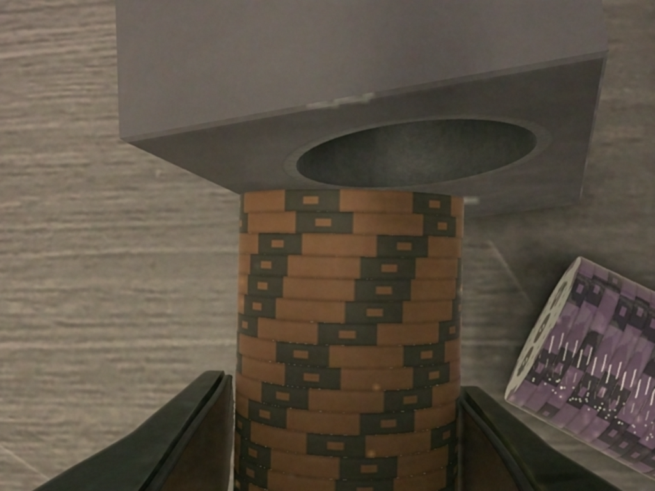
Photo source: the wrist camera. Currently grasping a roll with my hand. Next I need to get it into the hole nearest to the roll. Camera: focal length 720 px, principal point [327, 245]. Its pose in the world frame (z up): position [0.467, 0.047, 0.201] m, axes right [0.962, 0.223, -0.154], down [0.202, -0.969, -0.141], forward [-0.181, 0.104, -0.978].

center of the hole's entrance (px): [414, 158]
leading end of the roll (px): [351, 198]
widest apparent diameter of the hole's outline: 242 px
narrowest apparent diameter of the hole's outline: 63 px
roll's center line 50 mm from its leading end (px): [344, 482]
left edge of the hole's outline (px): [297, 170]
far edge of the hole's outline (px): [412, 185]
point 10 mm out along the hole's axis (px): [419, 212]
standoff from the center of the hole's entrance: 6.9 mm

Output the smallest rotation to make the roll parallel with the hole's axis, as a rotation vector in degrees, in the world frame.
[-7, -2, 7]

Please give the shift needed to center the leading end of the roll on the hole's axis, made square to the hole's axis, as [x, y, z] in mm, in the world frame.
[11.1, 3.4, -3.9]

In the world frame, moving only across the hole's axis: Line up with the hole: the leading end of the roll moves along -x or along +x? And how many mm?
+x, 11.1 mm

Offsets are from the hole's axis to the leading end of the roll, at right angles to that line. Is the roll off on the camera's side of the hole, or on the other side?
the camera's side

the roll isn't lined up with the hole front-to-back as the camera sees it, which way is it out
forward, toward the camera

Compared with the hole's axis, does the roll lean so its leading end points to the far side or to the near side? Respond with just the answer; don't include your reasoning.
near side

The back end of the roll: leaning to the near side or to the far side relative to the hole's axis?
far side

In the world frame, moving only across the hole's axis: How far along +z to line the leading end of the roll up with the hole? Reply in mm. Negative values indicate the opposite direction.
-3.9

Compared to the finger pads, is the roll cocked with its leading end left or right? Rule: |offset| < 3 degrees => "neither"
neither
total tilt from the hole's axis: 10 degrees
